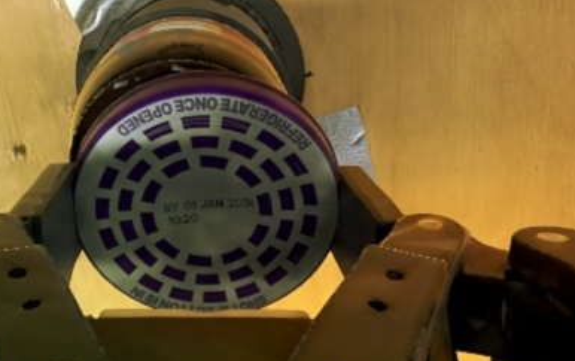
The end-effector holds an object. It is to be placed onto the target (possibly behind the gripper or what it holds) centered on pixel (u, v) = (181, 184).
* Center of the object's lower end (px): (206, 196)
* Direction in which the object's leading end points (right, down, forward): [0.01, -0.51, 0.86]
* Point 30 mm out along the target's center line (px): (177, 234)
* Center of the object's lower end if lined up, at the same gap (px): (180, 194)
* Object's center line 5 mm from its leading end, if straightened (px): (206, 204)
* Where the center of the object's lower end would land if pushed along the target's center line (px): (206, 186)
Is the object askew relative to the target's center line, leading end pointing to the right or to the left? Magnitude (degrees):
1° right
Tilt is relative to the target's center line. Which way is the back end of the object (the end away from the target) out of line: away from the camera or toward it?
Away from the camera
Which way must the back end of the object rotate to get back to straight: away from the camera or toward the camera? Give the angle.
Toward the camera, 9°
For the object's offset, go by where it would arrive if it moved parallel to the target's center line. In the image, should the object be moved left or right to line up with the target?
Left
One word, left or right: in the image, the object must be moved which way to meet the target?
left
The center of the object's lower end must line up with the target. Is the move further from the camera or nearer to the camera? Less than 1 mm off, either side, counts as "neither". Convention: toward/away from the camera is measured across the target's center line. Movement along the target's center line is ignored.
neither
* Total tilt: 9°
